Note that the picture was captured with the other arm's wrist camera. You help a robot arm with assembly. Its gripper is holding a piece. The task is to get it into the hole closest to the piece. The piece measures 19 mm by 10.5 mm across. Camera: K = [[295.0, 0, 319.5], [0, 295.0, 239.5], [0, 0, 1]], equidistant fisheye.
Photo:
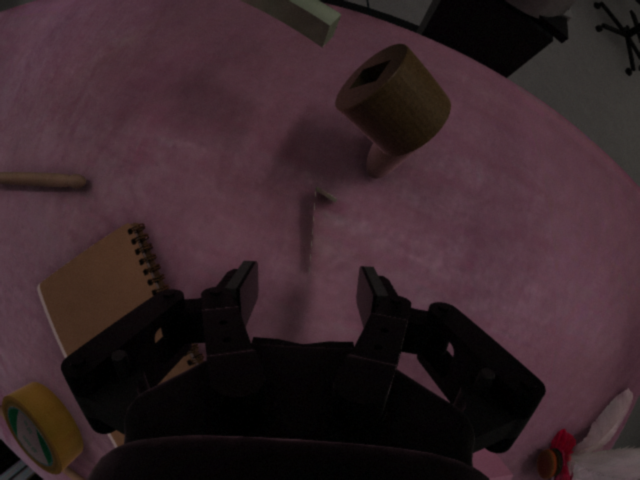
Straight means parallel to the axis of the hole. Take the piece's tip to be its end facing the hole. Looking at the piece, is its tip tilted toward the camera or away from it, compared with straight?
toward
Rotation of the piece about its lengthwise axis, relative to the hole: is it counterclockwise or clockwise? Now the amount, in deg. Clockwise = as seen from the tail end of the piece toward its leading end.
counterclockwise, 1°
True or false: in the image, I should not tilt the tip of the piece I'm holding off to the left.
False
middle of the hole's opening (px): (369, 74)
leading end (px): (331, 31)
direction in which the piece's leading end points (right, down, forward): [0.82, 0.55, 0.17]
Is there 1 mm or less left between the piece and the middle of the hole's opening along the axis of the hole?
no
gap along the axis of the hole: 29.2 mm
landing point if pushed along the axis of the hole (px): (373, 71)
